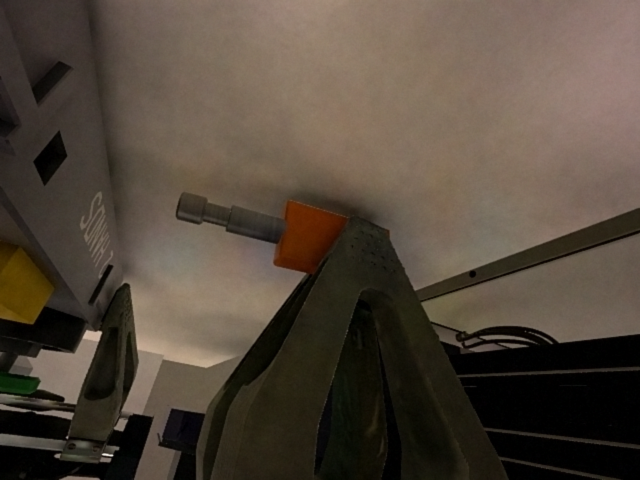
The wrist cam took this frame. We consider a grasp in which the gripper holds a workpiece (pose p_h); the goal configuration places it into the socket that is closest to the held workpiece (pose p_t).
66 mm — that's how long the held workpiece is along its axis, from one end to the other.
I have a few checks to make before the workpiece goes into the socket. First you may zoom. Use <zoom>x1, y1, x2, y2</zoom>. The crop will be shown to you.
<zoom>0, 20, 360, 380</zoom>
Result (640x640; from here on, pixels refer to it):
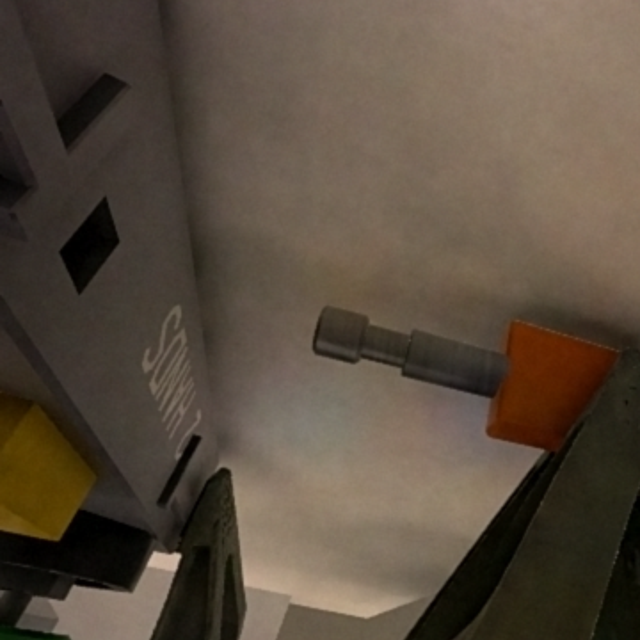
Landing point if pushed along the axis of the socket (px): [115, 255]
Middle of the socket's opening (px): [91, 246]
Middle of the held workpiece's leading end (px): [318, 328]
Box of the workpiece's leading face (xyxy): [310, 303, 325, 353]
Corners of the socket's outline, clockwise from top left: [104, 194], [119, 241], [79, 296], [58, 252]

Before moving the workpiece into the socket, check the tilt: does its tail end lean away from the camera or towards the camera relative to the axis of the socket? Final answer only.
Towards

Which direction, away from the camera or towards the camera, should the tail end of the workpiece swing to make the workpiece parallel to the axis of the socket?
Away
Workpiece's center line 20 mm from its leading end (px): [448, 362]

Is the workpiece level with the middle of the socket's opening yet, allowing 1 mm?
No

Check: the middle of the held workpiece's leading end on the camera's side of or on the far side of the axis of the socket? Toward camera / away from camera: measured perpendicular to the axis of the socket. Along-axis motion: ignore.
Far side
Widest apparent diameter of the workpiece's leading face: 52 px
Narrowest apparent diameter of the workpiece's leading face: 7 px
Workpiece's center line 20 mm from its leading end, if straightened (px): [444, 373]

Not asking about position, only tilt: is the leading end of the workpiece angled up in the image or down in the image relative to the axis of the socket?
Down

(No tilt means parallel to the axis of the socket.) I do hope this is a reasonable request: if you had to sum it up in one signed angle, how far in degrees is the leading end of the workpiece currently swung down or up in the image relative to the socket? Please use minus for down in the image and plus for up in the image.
-6°
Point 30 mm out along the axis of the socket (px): [340, 336]
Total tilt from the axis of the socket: 6°
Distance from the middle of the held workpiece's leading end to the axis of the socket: 7 mm
